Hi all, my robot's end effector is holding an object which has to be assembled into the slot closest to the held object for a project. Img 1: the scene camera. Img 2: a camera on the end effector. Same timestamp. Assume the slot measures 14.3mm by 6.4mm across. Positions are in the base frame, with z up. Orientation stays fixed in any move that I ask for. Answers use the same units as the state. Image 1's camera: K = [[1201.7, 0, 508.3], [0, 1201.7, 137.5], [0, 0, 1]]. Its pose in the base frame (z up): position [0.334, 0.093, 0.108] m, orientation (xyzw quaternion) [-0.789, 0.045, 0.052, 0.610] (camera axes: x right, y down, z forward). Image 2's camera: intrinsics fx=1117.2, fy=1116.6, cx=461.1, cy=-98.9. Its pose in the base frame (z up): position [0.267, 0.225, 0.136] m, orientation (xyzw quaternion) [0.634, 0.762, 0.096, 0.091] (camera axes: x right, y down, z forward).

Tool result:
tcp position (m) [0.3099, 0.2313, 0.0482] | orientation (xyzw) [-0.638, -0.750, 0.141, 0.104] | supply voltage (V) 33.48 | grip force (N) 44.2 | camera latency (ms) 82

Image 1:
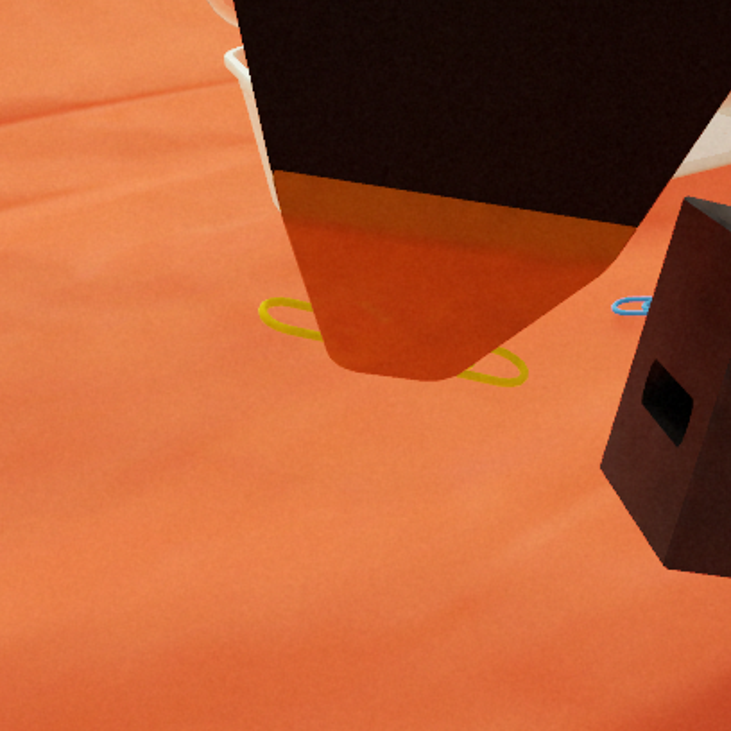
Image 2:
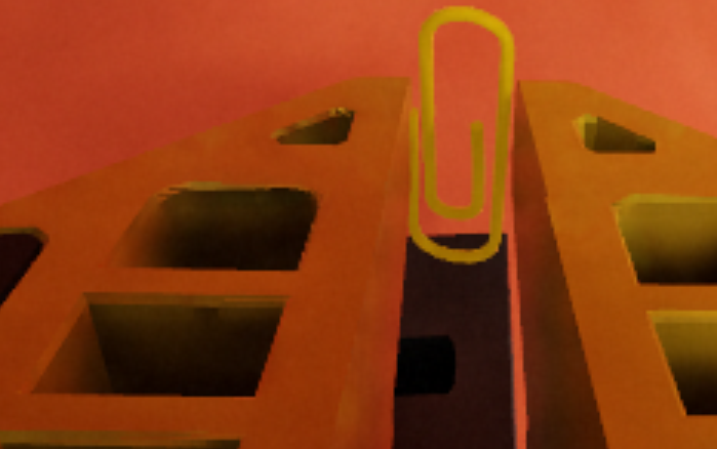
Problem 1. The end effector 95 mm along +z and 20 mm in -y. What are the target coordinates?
[0.3099, 0.2113, 0.1432]
